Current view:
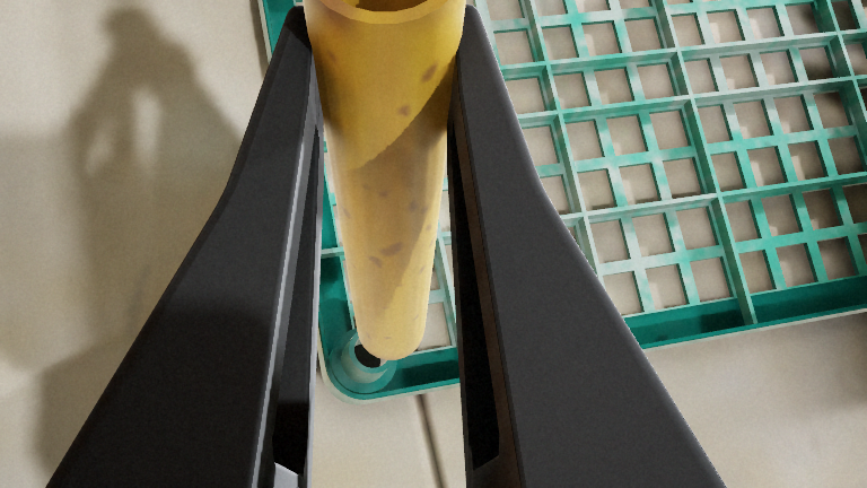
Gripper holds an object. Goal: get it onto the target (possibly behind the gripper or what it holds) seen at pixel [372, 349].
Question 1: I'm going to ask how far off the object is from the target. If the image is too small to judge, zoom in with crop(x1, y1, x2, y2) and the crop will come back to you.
crop(330, 260, 480, 410)
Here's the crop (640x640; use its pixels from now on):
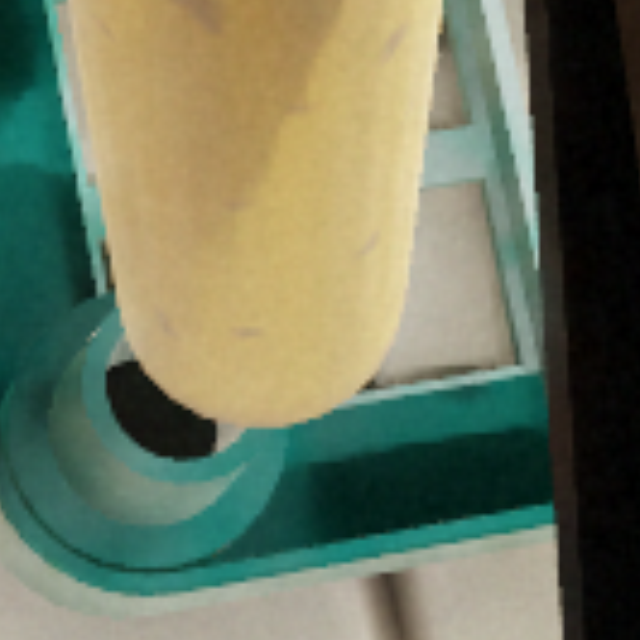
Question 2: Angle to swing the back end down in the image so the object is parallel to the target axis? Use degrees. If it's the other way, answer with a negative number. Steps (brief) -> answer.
Bottom at [261, 286]
50 mm back along its center line: [257, 76]
If it were straight, that would be at [392, 122]
The difference has a component of 42.6 px up in the image
At about 17.28 px/mm, that's 42.6 / 17.28 = 2.5 mm
Its back end leans asin(2.5 / 50) = 3° that way, so its bottom points down in the image
Answer: +3
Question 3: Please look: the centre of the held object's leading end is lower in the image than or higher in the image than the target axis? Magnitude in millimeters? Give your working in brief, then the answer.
Bottom at [261, 286], target at [183, 383]
Gap along the axis ≈ 36.5 mm
Pushed straight on, it lands at [191, 374]
Its miss has a component of 9.0 px up in the image
Scale that way ≈ 12.93 px/mm
Offset = 9.0 / 12.93 = 0.7 mm
Answer: 0.7 mm higher
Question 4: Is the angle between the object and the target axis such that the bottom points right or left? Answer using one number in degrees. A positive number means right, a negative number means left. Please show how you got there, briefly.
Bottom at [261, 286]
50 mm back along its center line: [257, 76]
If it were straight, that would be at [392, 122]
The difference has a component of 134.0 px left
At about 17.54 px/mm, that's 134.0 / 17.54 = 7.6 mm
Its back end leans asin(7.6 / 50) = 9° that way, so its bottom points right
Answer: +9
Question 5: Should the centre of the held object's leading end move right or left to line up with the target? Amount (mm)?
0.6 mm left
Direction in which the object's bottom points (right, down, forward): [-0.04, 0.32, 0.95]
